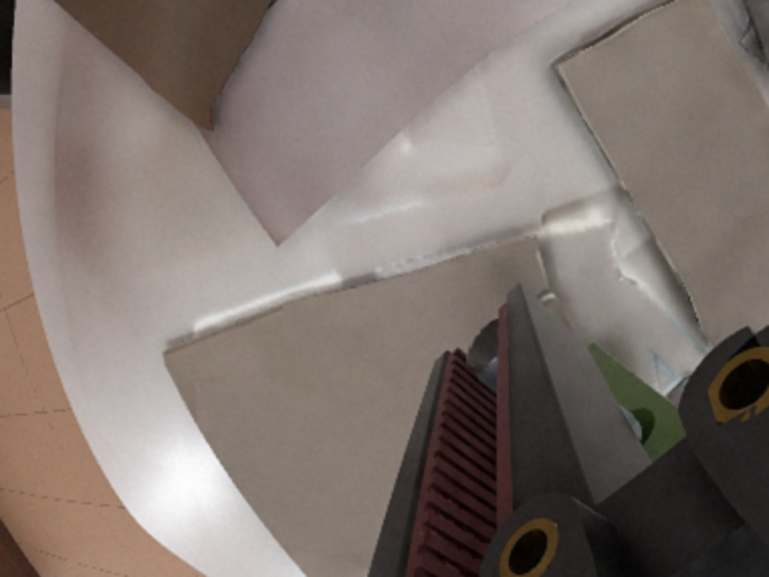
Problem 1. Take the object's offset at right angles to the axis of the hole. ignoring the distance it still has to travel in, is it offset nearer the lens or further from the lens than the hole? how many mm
nearer the lens, 4.6 mm
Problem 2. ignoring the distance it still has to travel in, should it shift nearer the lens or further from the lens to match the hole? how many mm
further from the lens, 4.6 mm
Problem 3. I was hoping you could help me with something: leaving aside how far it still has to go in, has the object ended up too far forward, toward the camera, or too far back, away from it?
forward
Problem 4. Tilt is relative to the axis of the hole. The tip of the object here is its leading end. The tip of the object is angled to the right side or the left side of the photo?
It is angled to the right side.
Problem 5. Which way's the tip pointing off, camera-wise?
Away from the camera.
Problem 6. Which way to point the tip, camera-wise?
Toward the camera.
